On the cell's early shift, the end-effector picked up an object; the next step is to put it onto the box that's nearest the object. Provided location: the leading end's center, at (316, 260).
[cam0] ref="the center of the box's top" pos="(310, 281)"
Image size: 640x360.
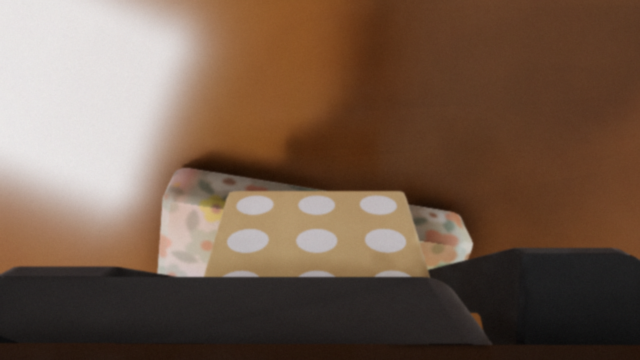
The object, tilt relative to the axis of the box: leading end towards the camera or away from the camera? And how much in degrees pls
0 degrees

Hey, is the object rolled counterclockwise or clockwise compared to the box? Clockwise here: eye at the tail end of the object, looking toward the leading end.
counterclockwise

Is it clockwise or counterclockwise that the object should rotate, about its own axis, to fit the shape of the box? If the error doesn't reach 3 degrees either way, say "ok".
clockwise

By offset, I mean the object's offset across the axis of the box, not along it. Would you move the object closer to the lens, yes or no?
No

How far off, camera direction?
12.7 mm too close to the camera.

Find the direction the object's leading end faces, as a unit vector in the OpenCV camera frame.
[-0.01, -0.48, 0.88]

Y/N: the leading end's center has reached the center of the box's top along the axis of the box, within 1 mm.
no

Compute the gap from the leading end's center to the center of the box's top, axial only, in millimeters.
4.7 mm

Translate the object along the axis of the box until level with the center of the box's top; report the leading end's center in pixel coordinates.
(316, 252)

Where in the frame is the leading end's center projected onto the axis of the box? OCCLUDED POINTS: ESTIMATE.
(310, 290)

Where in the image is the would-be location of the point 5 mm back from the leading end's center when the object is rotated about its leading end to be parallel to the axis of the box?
(316, 270)
